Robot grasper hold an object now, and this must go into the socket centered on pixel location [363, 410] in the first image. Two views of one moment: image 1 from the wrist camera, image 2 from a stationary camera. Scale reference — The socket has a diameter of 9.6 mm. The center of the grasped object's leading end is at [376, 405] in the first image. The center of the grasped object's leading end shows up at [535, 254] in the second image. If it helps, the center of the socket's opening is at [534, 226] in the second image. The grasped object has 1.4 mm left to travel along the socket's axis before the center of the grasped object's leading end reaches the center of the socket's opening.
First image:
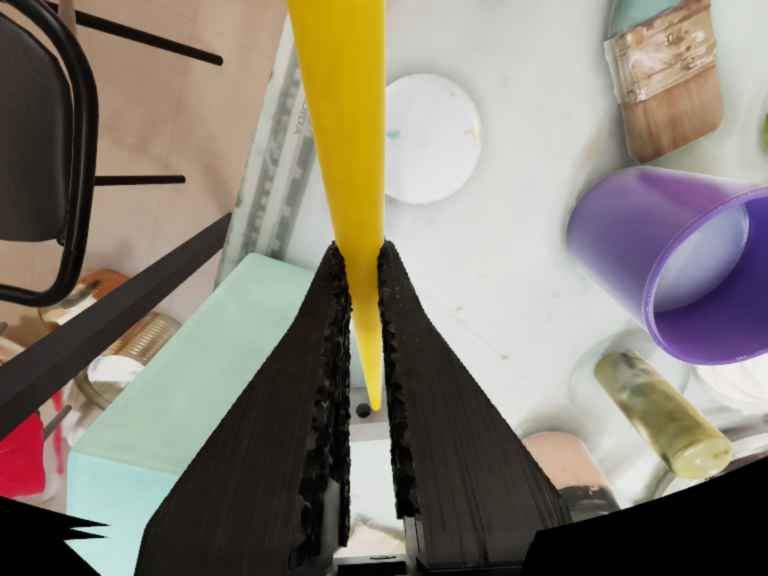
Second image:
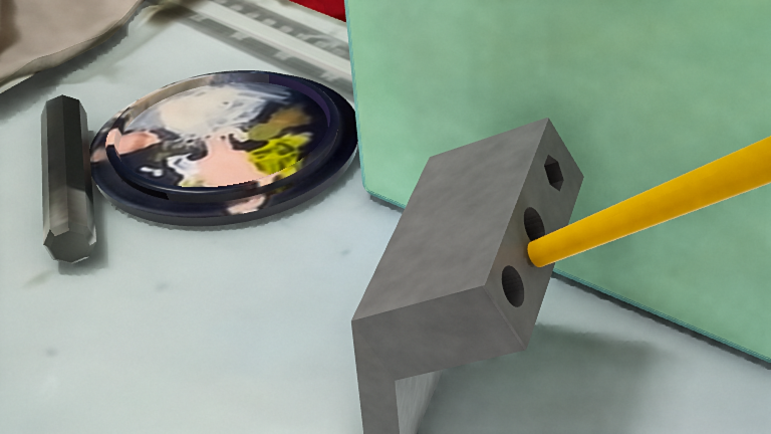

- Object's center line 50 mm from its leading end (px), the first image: [373, 381]
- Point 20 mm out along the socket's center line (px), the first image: [361, 398]
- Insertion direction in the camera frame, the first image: [0.01, 0.61, 0.79]
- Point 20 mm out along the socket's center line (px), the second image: [610, 204]
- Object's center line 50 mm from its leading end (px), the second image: [728, 176]
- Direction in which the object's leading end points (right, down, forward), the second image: [-0.74, 0.34, 0.58]
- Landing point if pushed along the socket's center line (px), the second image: [530, 255]
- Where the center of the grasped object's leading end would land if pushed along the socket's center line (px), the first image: [376, 406]
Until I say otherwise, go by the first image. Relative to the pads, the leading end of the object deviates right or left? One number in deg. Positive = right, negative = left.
0
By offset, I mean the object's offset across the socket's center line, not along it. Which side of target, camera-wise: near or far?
Far.
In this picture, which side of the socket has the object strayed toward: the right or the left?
It has strayed toward the right.
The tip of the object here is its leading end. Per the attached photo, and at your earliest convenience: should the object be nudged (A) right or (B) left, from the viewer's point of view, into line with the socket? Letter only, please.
B
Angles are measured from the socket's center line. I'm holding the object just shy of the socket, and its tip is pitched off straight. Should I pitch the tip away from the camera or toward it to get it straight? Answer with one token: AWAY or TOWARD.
TOWARD
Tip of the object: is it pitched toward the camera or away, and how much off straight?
Away, 6°
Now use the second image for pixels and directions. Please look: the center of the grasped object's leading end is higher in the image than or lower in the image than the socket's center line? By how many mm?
Lower, 6.2 mm
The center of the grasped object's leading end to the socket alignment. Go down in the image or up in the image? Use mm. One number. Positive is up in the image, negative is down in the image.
+6.2
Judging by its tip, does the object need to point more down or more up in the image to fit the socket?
up
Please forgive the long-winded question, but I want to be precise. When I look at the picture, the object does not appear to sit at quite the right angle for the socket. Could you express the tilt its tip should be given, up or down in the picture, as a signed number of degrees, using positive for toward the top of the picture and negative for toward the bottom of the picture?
+6°
